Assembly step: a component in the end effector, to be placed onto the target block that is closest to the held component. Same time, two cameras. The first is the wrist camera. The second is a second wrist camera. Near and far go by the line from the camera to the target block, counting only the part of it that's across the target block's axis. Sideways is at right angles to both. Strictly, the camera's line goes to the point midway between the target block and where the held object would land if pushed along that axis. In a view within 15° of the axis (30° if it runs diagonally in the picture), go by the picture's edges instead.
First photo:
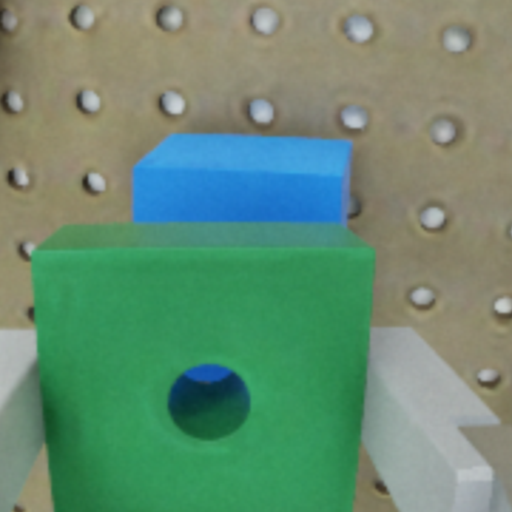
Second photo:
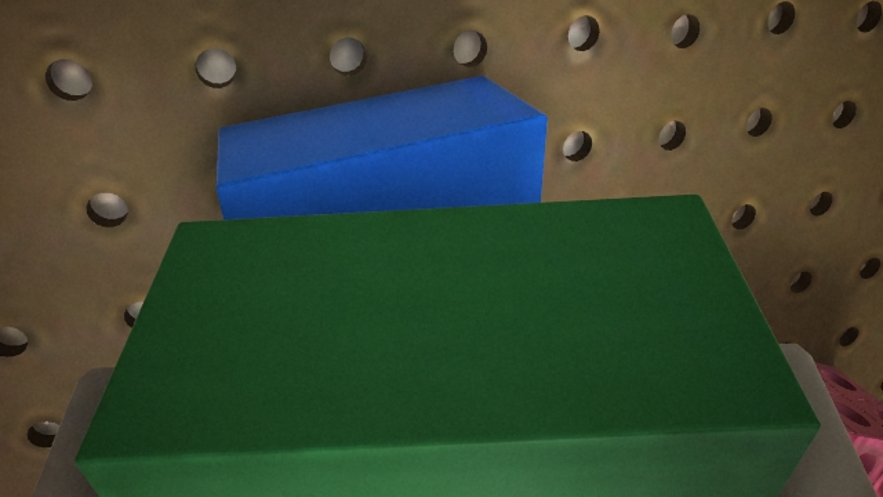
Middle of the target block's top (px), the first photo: (227, 286)
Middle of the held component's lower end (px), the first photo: (202, 354)
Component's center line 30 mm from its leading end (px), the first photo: (203, 406)
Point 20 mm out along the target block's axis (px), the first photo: (207, 324)
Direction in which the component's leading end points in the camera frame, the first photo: [-0.04, -0.34, 0.94]
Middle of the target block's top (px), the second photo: (405, 305)
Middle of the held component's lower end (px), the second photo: (442, 367)
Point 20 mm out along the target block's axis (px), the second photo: (434, 370)
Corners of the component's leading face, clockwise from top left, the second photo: (169, 213), (701, 193), (622, 469), (274, 481)
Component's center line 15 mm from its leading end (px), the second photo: (445, 460)
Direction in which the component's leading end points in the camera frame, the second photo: [-0.02, -0.66, 0.75]
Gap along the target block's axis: 25 mm
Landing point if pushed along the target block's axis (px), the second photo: (403, 283)
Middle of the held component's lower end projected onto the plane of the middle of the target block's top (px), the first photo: (227, 302)
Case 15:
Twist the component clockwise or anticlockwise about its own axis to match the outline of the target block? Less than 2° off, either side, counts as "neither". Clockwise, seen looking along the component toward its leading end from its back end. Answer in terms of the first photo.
neither
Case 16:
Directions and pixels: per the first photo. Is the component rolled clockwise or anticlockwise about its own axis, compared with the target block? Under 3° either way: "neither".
neither
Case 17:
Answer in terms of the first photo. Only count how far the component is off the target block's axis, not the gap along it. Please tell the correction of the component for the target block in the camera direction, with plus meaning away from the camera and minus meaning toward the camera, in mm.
-4 mm
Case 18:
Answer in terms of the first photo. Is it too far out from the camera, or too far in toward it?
Too far out from the camera, 4 mm.
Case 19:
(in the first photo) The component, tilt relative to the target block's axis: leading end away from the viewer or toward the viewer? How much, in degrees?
Away, 19°
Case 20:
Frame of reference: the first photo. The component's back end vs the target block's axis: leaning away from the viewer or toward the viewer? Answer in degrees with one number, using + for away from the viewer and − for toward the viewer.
-19
